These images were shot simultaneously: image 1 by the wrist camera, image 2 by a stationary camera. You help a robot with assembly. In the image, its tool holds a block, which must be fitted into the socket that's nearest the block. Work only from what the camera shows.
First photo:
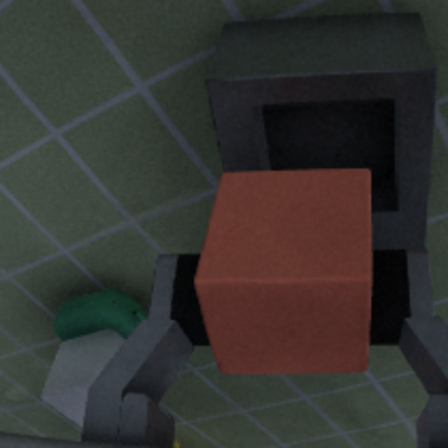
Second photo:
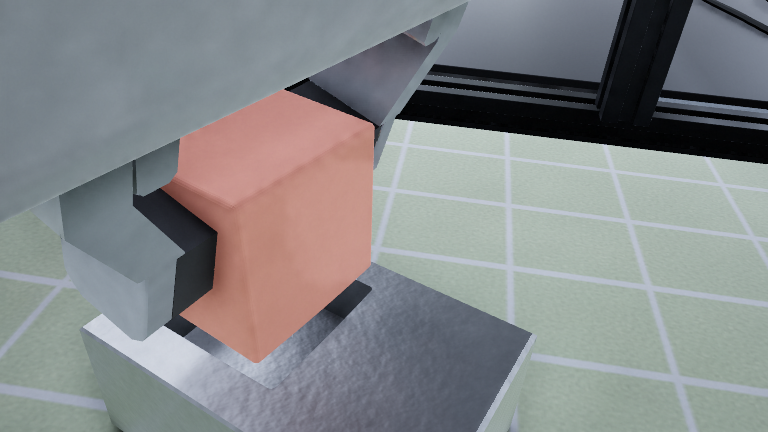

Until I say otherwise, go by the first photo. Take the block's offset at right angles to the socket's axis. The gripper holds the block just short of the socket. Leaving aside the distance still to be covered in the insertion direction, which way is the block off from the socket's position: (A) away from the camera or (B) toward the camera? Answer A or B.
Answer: A
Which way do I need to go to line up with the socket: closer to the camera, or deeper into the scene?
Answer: Closer to the camera.
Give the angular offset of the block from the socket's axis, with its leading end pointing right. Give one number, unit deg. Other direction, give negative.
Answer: 1
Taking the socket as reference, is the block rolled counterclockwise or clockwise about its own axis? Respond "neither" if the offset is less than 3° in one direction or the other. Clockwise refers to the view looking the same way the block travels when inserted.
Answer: neither
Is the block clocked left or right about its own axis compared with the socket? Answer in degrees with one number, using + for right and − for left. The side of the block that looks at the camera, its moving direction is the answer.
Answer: 2
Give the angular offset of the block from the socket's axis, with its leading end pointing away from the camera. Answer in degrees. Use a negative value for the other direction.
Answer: -1
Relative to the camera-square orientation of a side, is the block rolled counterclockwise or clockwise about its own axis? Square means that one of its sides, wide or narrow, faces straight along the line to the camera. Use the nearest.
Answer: counterclockwise
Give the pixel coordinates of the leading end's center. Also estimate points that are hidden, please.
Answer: (299, 223)
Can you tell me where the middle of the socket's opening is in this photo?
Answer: (330, 161)
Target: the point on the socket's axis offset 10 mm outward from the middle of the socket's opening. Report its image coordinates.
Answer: (330, 186)
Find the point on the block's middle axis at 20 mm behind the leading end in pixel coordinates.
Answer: (295, 285)
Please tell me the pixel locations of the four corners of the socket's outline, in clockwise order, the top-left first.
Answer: (251, 105), (401, 98), (398, 211), (269, 216)
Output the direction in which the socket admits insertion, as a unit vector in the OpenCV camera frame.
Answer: [0.03, -0.67, 0.74]
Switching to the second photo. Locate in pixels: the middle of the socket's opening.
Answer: (263, 300)
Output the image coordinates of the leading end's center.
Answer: (252, 272)
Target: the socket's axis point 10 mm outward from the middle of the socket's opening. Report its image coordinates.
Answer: (260, 267)
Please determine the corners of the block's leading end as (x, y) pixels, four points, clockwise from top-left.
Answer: (123, 281), (249, 202), (372, 264), (257, 369)
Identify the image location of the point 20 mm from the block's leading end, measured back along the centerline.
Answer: (245, 191)
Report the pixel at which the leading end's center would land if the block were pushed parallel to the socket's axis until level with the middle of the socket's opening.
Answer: (258, 331)
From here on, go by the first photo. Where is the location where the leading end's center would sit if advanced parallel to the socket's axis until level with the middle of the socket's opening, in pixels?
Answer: (301, 179)
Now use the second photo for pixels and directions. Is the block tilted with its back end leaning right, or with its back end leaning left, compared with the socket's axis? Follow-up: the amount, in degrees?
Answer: 0°
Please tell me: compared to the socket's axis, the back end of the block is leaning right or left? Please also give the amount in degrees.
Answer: 0°
